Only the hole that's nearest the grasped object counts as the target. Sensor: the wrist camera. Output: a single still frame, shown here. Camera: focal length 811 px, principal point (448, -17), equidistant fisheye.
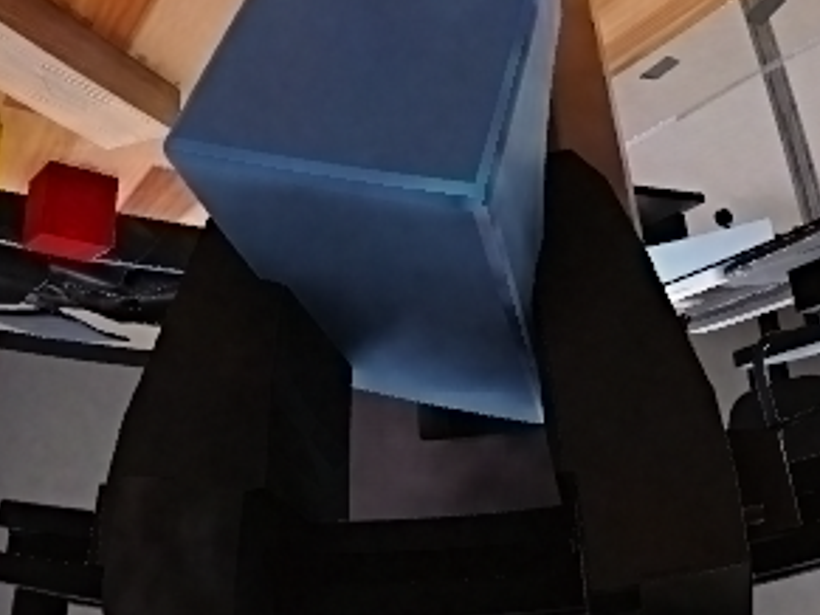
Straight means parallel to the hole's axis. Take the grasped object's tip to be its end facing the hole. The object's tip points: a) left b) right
a

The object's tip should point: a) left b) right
b

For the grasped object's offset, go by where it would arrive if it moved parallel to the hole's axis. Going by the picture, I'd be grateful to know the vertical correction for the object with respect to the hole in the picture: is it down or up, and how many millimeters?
Down, 1.3 mm

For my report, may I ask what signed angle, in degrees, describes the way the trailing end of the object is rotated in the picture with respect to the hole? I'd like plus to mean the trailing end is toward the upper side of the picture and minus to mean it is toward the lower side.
+14°

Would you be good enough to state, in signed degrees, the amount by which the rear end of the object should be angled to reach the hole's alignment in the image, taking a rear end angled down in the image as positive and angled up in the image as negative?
+14°

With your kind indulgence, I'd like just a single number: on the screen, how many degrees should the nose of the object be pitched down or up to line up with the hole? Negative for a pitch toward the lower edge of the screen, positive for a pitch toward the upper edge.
+14°

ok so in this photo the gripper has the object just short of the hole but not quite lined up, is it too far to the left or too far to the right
too far to the right

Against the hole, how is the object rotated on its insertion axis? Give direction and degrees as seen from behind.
Clockwise 17°

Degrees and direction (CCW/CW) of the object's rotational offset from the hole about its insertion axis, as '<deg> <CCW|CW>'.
17 CW
